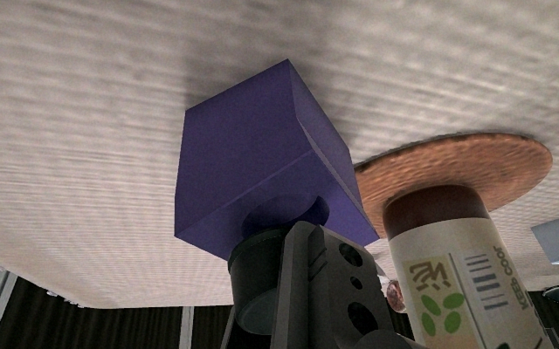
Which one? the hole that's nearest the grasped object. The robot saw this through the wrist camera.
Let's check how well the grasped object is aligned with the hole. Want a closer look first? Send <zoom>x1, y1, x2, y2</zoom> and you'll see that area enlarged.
<zoom>170, 139, 380, 349</zoom>
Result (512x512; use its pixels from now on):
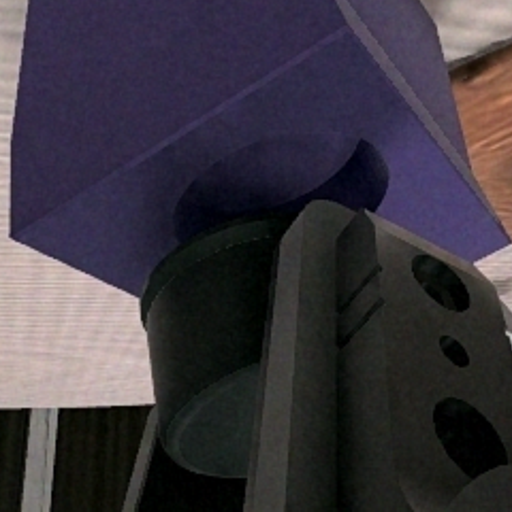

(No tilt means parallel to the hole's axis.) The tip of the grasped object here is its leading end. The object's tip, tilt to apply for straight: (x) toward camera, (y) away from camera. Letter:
x

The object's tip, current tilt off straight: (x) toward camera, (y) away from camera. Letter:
y

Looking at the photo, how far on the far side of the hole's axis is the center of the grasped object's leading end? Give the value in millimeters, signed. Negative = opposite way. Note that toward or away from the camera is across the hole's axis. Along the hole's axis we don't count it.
+3.9

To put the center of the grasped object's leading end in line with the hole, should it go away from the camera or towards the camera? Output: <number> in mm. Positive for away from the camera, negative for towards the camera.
-3.9

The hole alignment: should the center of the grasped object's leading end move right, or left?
right
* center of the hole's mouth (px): [283, 206]
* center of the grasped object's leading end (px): [253, 289]
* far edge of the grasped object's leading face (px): [272, 344]
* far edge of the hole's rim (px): [296, 261]
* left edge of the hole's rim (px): [175, 239]
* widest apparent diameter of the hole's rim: 225 px
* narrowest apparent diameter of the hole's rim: 125 px
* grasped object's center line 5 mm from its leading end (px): [261, 321]
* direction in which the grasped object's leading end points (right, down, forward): [-0.24, -0.62, 0.75]
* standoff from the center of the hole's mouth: 8.4 mm
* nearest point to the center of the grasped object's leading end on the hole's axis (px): [300, 259]
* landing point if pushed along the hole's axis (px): [239, 236]
